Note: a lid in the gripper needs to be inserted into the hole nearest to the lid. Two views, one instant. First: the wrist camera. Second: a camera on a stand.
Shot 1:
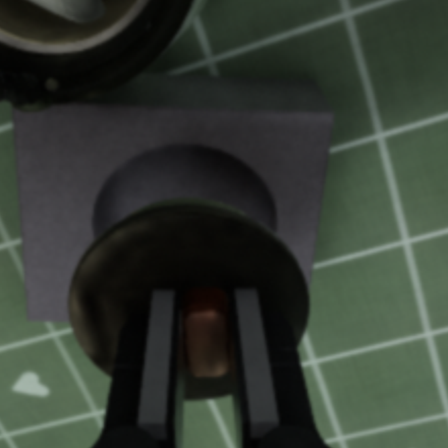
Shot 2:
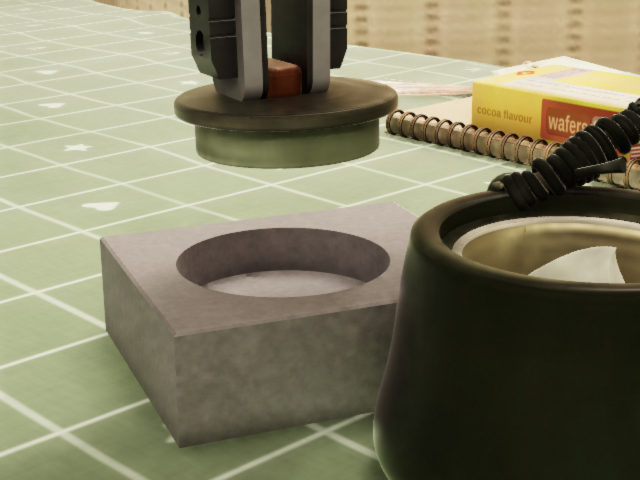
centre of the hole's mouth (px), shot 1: (184,227)
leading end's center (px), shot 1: (187,275)
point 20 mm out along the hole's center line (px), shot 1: (183,266)
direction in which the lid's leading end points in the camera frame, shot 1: [0.02, -0.38, 0.92]
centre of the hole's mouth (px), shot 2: (283,259)
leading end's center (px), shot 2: (288,147)
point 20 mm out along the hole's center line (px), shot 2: (282,191)
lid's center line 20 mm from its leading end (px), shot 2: (285,73)
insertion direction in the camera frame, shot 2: [0.01, 0.95, 0.31]
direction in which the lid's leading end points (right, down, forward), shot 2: [0.03, 0.96, 0.29]
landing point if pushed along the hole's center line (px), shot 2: (290,268)
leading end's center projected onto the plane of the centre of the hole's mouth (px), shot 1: (188,206)
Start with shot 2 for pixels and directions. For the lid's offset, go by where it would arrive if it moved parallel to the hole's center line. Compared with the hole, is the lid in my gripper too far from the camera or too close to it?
It's too close to the camera.
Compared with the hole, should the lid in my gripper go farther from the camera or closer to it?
It should go farther from the camera.
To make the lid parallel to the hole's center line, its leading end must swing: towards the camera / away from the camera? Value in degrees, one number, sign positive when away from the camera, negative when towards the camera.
+1
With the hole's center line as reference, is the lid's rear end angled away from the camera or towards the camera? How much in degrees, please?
away, 1°
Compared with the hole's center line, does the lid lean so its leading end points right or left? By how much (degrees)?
right, 1°
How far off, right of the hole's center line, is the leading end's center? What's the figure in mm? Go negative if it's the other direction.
+1.8
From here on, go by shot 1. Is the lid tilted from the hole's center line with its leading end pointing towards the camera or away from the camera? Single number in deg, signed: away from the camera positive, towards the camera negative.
-1
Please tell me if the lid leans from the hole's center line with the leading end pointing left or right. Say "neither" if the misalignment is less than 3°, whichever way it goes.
neither
